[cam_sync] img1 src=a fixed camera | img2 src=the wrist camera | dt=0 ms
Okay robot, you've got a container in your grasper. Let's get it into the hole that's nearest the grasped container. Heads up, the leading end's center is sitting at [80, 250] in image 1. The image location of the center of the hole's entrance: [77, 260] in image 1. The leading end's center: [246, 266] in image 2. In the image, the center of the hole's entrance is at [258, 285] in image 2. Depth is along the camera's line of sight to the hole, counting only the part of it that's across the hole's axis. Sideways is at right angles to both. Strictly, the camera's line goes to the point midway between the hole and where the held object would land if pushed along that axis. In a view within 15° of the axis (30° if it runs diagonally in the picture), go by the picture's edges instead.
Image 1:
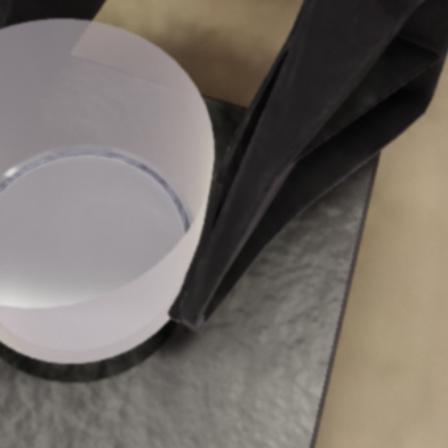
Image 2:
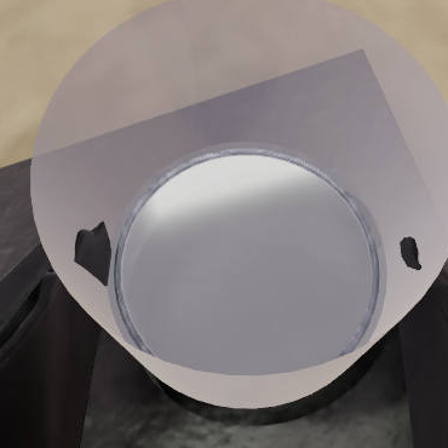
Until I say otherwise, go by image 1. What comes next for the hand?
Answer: Swing the container's rear end 7° to the right and 12° toward the bottom of the picture, pivoting on its leading end. Move the container 0.6 mm to the left. Then slide it straight in.
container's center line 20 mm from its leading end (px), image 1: [68, 211]
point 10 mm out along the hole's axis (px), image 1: [77, 252]
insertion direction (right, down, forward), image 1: [-0.12, 0.30, 0.95]
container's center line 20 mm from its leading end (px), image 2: [246, 226]
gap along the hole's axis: 10.1 mm
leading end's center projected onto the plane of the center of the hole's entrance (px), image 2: [256, 288]
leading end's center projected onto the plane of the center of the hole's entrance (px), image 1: [80, 259]

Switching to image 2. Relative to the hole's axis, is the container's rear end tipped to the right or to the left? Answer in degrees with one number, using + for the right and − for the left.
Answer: +8

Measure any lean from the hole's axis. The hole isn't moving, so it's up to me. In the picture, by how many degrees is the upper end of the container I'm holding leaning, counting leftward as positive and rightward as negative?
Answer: -8°
